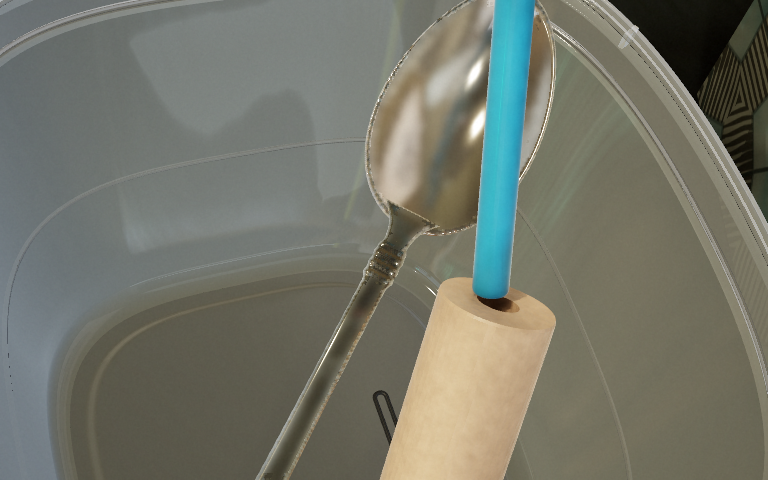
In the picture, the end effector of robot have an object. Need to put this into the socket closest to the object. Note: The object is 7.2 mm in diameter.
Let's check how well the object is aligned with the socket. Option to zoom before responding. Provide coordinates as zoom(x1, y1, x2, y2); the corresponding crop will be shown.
zoom(400, 140, 620, 360)
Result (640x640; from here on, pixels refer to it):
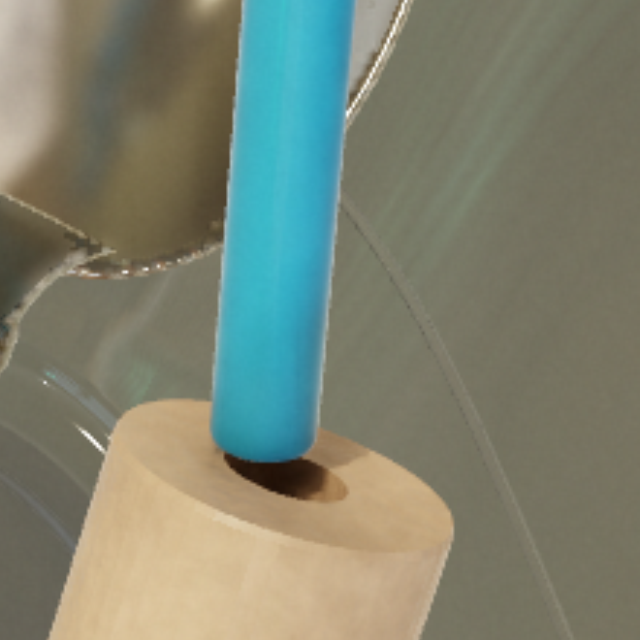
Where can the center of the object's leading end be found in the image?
(261, 446)
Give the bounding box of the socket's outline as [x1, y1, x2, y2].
[223, 445, 348, 502]
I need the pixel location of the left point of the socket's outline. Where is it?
(224, 453)
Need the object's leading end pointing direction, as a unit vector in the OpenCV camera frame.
[-0.05, 0.92, 0.39]
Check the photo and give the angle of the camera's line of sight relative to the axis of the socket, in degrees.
71
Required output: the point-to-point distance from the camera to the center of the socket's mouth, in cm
27.7 cm
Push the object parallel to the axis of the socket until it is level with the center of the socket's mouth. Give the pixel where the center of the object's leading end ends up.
(258, 458)
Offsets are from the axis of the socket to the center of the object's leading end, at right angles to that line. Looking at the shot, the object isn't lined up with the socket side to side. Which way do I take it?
Right
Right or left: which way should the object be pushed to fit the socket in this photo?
It should be pushed to the right.
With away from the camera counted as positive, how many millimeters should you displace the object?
-1.3 mm
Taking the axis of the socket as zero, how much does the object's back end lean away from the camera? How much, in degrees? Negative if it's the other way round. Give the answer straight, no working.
-7
